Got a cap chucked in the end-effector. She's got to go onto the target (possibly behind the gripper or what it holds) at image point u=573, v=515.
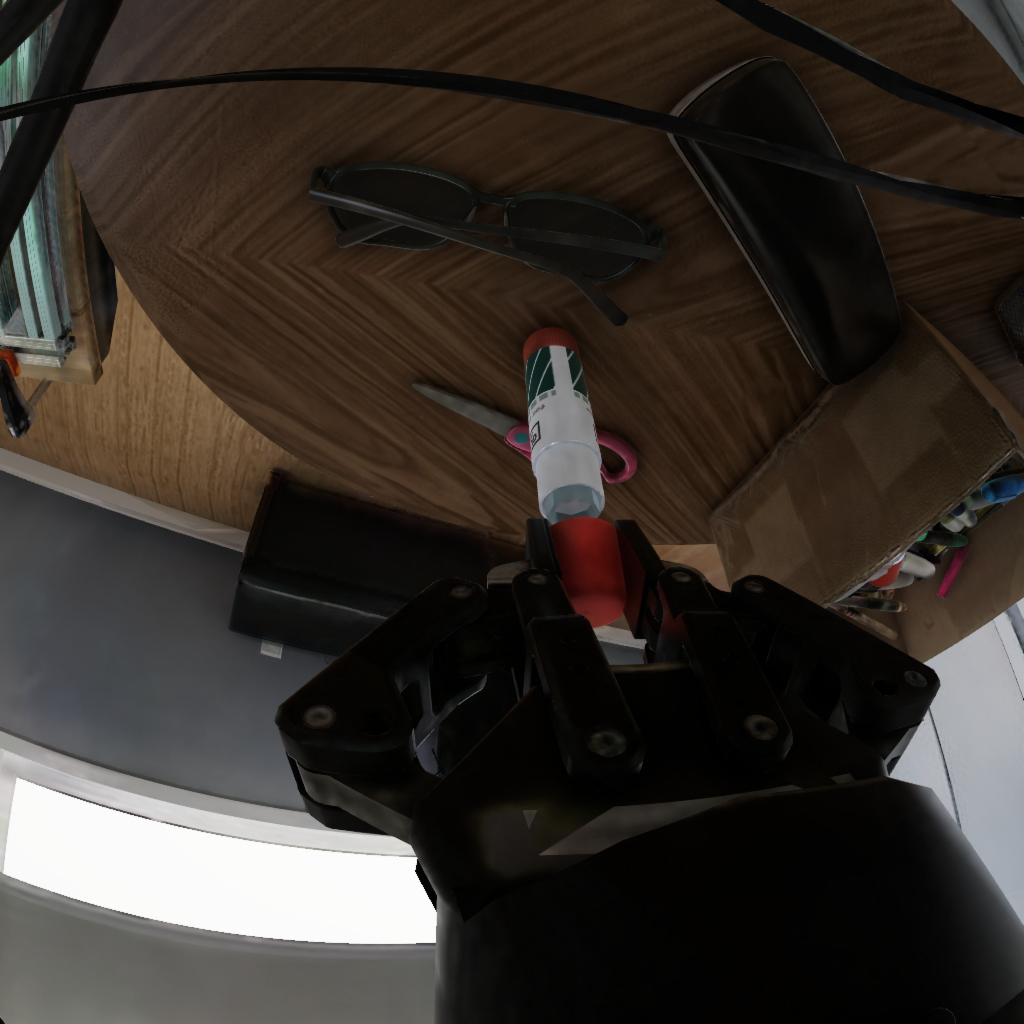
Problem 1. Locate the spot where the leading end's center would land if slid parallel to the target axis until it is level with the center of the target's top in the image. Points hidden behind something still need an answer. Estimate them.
(574, 510)
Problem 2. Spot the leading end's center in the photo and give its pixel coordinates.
(578, 541)
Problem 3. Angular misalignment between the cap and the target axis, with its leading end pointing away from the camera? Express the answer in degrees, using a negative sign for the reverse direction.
0.3
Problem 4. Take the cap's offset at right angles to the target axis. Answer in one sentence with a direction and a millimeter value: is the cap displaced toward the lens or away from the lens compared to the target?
It is displaced 2.6 mm toward the lens.
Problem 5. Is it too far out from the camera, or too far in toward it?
Too far in toward the camera, 2.6 mm.
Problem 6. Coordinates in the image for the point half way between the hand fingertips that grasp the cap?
(578, 547)
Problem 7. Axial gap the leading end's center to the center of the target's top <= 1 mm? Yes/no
No
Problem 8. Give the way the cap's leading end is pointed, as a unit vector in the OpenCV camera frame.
[-0.03, -0.78, 0.63]
